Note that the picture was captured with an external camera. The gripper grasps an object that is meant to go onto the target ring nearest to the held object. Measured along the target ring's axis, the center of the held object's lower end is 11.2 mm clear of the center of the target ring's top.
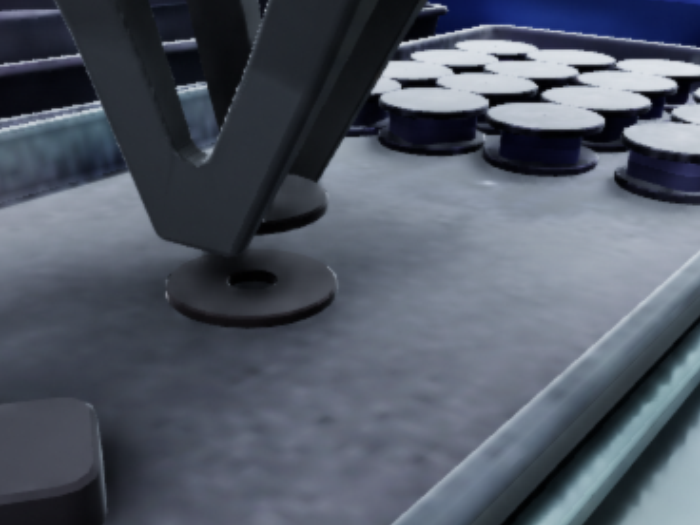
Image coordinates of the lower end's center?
(242, 206)

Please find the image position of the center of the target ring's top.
(251, 279)

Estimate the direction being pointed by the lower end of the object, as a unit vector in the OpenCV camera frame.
[-0.03, 0.87, 0.49]

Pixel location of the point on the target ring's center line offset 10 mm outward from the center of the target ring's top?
(249, 223)

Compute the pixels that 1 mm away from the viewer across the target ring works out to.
2.3

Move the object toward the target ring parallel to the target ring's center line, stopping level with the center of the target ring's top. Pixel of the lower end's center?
(244, 267)

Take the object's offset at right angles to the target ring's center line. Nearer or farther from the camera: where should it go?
nearer

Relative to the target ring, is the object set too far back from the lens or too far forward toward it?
Too far back from the lens, 5.3 mm.

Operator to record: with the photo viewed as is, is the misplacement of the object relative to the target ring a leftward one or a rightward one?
Leftward

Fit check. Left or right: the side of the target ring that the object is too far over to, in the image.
Left
